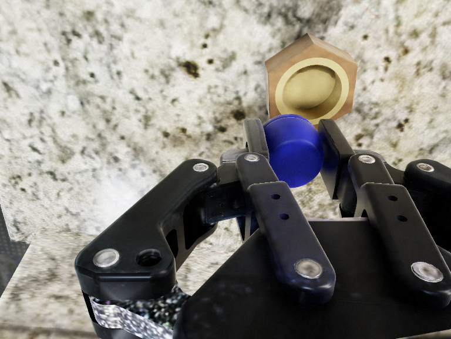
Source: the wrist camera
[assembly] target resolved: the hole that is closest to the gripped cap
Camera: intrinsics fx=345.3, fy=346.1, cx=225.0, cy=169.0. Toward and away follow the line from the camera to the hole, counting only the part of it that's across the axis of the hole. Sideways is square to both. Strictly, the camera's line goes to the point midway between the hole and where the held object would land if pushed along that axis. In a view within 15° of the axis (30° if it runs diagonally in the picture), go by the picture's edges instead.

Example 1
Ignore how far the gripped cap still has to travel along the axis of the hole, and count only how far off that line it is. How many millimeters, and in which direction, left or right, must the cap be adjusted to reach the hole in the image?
20.6 mm, right
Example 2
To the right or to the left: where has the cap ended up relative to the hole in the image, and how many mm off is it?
To the left, 20.6 mm
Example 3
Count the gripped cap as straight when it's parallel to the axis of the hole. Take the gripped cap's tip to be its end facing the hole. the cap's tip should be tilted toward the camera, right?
yes
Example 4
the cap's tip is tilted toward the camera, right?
no
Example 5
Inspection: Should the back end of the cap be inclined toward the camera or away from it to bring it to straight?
The back end should be inclined 4° away from the camera.
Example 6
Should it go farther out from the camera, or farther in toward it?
Farther in toward the camera, 2.2 mm.
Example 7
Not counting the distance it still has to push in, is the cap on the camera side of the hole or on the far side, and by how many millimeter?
On the far side, 2.2 mm.
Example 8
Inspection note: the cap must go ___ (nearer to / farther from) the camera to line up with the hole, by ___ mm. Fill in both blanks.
Nearer to, 2.2 mm
